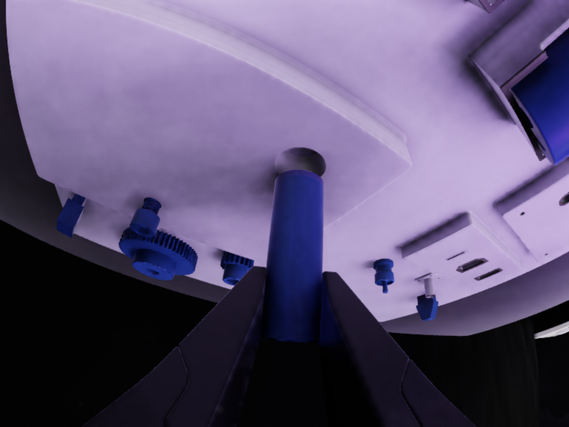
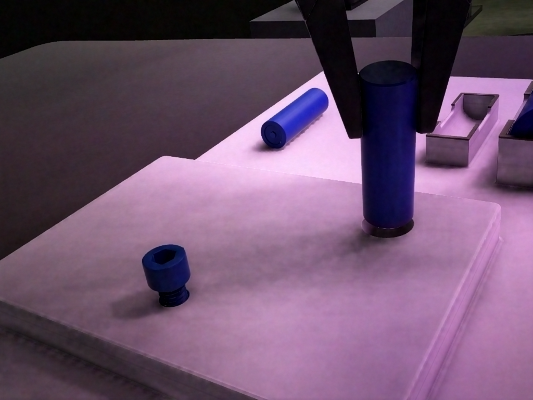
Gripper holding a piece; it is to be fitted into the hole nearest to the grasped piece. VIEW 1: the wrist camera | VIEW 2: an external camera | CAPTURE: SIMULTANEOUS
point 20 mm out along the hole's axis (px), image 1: [296, 216]
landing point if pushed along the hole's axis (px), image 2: [388, 227]

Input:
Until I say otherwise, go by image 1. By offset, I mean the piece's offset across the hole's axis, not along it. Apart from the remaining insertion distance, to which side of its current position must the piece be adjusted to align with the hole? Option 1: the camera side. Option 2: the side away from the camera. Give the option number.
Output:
1

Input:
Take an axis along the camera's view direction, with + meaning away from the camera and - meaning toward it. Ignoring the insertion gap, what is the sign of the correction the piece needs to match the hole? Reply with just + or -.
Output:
-
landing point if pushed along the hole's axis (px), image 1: [300, 171]
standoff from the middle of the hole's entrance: 5.1 mm
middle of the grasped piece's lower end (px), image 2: [388, 213]

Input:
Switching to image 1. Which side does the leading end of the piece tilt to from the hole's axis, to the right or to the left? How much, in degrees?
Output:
left, 1°

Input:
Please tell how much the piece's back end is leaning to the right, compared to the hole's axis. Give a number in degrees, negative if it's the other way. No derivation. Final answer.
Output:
1
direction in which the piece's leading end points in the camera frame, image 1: [0.08, -0.89, 0.44]
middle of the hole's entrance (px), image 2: [387, 223]
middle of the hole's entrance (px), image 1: [300, 166]
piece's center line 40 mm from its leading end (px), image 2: [387, 102]

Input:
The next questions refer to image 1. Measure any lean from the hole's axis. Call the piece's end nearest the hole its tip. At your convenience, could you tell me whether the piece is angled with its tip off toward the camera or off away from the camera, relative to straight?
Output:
Toward
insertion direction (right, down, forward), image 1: [0.09, -0.82, 0.56]
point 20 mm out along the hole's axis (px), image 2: [384, 169]
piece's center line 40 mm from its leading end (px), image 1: [291, 307]
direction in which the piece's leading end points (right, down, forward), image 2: [0.13, 0.80, 0.59]
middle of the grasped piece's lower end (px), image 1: [299, 182]

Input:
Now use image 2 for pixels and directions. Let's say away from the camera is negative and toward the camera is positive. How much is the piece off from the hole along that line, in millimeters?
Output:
+2.3 mm

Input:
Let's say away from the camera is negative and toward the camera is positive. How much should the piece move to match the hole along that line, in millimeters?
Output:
-2.3 mm

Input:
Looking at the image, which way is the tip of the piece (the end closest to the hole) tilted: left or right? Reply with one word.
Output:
left

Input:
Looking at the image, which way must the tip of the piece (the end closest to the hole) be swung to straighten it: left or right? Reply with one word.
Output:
right
